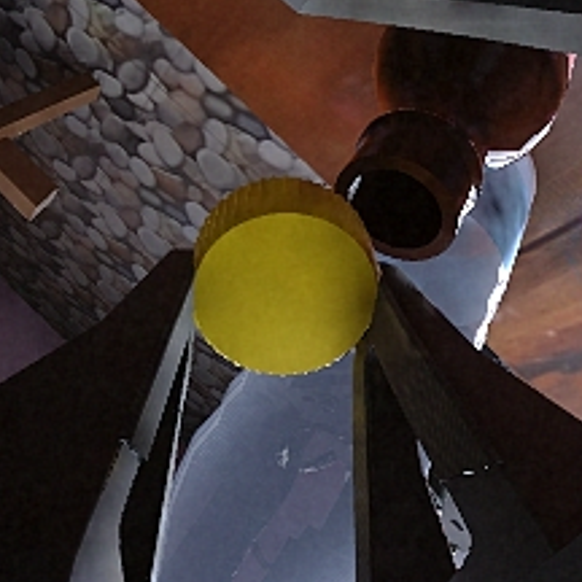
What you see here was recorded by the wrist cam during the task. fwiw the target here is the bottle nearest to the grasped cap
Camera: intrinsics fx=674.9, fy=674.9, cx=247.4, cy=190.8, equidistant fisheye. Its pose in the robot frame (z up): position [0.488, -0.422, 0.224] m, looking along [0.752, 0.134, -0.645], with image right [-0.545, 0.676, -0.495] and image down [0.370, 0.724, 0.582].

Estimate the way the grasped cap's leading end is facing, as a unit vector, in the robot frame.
[0.57, -0.10, -0.81]
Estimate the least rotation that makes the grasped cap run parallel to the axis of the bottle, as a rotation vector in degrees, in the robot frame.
[6, 35, 0]
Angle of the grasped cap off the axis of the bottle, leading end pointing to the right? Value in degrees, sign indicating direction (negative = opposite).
-17.9
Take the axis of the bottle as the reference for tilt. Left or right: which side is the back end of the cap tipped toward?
Right
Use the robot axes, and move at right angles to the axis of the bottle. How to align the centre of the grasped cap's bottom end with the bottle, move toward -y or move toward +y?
+y
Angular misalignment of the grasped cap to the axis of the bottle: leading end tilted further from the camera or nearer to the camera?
Further
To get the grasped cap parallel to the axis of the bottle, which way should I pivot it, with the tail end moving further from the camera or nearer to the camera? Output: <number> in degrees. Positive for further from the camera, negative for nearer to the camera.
31.4
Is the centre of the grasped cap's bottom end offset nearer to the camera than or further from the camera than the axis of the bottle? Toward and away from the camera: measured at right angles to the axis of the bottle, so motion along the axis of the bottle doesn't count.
Further
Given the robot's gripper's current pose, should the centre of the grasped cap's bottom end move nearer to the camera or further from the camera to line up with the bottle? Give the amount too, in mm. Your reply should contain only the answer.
Nearer, 4.6 mm
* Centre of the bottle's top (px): (394, 210)
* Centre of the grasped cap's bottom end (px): (282, 260)
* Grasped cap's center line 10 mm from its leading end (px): (284, 287)
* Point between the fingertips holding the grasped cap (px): (280, 282)
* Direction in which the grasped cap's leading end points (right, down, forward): [0.02, -0.34, 0.94]
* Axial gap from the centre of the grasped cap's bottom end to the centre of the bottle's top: 21.0 mm
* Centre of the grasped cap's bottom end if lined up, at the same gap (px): (351, 285)
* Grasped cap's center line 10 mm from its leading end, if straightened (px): (254, 299)
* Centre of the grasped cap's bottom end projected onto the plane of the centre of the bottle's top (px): (332, 190)
